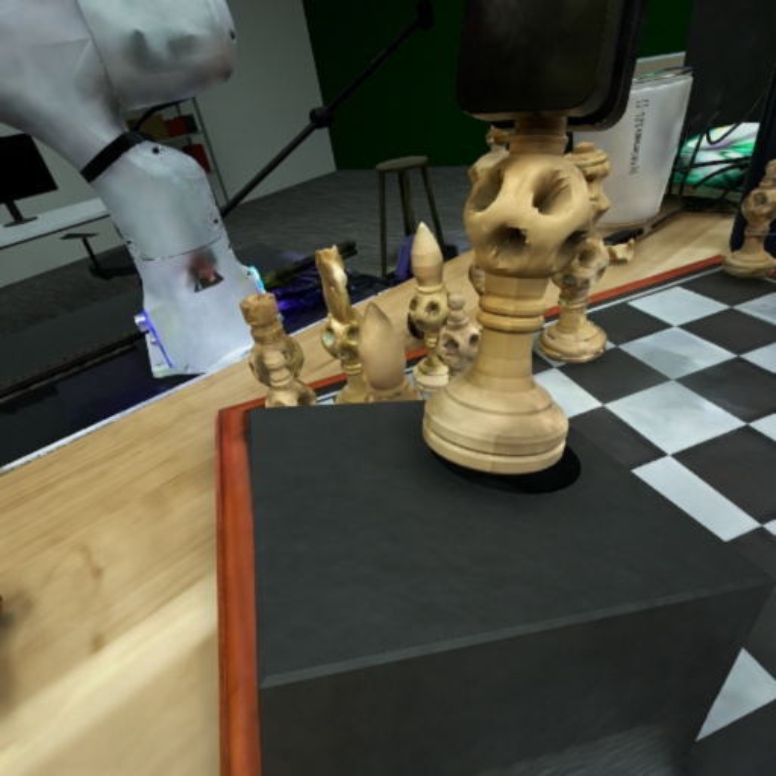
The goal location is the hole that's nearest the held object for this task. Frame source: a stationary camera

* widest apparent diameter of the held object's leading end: 142 px
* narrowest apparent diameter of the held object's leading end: 62 px
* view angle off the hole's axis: 62 degrees
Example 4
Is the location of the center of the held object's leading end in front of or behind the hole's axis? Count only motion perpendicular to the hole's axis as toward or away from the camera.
in front
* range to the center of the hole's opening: 11.1 cm
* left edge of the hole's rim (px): (429, 434)
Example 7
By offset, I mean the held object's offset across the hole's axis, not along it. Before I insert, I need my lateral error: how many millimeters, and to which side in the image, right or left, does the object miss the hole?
2.9 mm, left
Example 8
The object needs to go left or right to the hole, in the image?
Right
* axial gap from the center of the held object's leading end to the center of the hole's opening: 6.6 mm
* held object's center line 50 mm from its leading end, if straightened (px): (538, 174)
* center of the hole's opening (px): (502, 449)
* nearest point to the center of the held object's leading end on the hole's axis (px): (507, 424)
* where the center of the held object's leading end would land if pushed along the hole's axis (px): (485, 467)
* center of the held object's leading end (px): (490, 440)
